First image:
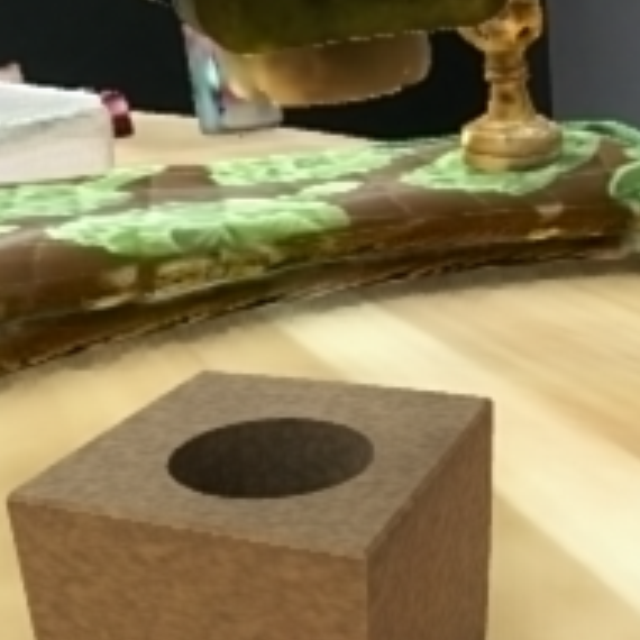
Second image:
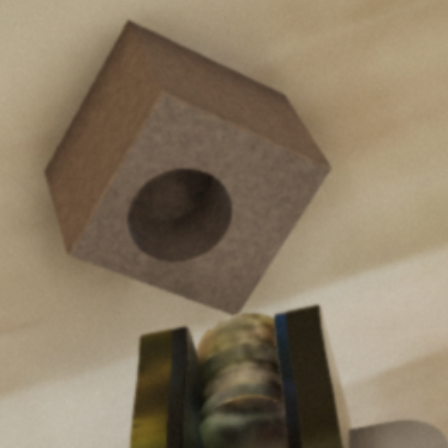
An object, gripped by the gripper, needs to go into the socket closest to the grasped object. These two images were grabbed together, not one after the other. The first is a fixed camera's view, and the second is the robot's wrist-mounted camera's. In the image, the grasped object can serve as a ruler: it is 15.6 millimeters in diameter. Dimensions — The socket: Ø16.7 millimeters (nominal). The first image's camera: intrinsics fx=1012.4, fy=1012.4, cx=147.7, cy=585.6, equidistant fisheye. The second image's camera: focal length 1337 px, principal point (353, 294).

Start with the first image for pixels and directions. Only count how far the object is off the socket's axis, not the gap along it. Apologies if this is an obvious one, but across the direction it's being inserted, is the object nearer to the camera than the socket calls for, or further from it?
further

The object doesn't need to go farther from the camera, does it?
No, it doesn't.

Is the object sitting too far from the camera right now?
Yes

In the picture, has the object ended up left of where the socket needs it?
No

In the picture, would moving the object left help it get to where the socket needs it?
Yes

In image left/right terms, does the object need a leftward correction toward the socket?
Yes

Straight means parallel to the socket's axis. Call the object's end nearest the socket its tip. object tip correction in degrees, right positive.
-3

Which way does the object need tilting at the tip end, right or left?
Left

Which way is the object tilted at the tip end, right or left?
Right

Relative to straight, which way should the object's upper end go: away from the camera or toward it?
Its upper end should go away from the camera.
